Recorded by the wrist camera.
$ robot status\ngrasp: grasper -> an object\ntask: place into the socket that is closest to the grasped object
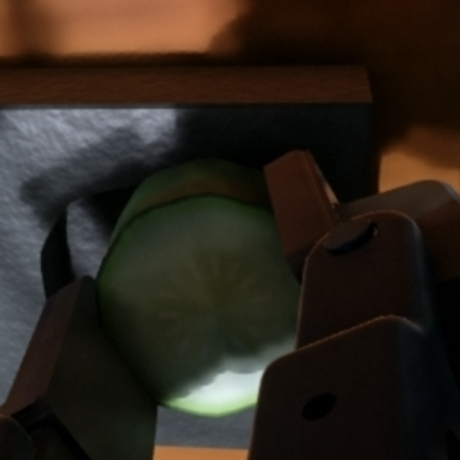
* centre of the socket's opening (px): [145, 285]
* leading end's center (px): [214, 261]
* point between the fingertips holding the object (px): [210, 272]
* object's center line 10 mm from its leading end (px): [214, 284]
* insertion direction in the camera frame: [0.11, -0.49, 0.86]
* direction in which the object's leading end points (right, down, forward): [0.03, -0.35, 0.94]
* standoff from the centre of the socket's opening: 7 mm

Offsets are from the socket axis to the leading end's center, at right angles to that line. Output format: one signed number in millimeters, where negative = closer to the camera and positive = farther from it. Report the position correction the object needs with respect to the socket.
13

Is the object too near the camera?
Yes

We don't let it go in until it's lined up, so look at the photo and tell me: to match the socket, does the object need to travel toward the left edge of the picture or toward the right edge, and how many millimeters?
Toward the left edge, 11 mm

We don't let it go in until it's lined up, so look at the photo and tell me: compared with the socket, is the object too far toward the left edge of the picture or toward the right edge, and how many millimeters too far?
Toward the right edge, 11 mm

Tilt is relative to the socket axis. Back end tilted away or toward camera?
toward

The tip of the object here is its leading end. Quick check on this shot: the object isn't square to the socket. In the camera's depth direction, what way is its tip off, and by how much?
Away from the camera, 10.3°
